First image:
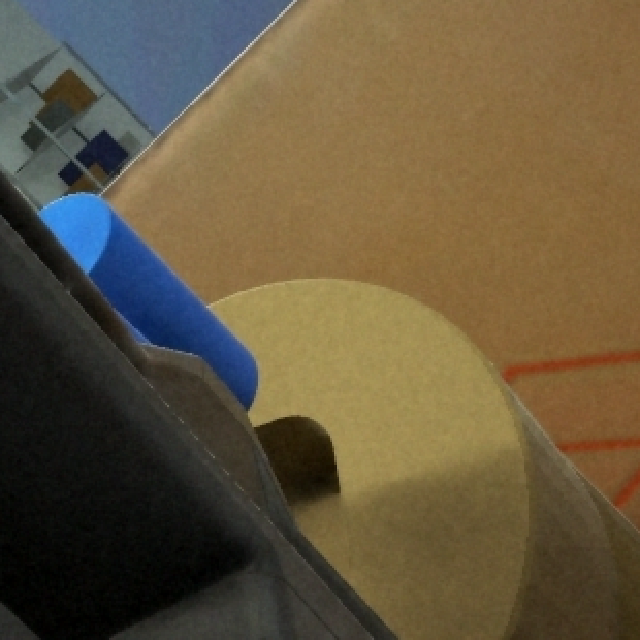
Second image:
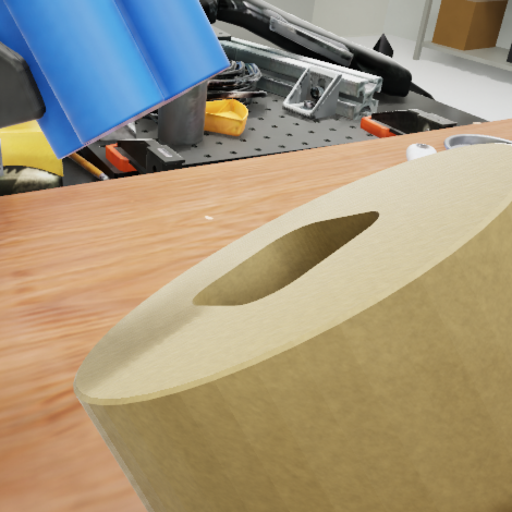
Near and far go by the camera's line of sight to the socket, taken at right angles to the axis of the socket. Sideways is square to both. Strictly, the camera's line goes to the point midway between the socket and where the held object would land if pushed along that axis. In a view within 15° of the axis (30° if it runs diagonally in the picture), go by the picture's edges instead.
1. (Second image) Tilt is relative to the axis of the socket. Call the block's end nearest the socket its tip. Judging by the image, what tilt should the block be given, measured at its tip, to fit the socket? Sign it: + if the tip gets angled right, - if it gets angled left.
2°
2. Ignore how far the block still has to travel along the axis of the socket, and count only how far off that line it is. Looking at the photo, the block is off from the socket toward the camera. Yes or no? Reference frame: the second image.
No
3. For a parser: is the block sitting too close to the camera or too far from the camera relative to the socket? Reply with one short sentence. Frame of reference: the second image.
It is too far from the camera.
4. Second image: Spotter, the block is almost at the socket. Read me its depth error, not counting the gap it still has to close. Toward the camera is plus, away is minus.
-4.8 mm
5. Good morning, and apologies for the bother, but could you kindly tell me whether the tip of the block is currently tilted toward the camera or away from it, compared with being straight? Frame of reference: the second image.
Away
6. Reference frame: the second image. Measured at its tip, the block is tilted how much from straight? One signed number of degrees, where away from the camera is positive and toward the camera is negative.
+2°
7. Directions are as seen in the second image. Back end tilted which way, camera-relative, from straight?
Toward the camera.
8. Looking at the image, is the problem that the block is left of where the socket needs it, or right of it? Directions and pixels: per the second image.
It's left of it.
